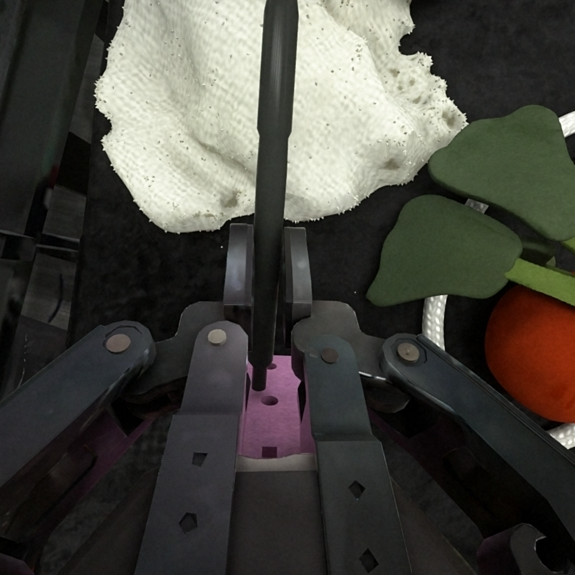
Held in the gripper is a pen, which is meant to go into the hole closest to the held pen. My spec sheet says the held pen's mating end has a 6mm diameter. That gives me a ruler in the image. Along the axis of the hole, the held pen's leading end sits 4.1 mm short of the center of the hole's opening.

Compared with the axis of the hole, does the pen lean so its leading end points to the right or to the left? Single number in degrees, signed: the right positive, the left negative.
-0.5
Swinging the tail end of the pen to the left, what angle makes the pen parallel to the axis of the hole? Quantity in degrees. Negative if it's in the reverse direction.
0.5
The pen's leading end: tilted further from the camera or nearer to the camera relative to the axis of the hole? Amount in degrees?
Further, 5.5 deg
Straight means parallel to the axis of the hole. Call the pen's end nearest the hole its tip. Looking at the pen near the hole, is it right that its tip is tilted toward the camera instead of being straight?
No
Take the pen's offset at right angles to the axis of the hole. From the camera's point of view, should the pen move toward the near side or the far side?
Toward the near side.
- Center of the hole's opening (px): (269, 400)
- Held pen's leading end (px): (258, 386)
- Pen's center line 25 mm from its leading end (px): (262, 332)
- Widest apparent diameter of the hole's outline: 18 px
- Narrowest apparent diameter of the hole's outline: 10 px
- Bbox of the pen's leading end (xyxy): [251, 382, 265, 391]
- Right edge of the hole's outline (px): (278, 400)
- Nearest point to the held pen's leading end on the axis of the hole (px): (270, 391)
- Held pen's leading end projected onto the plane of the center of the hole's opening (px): (258, 395)
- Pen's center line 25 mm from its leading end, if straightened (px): (261, 329)
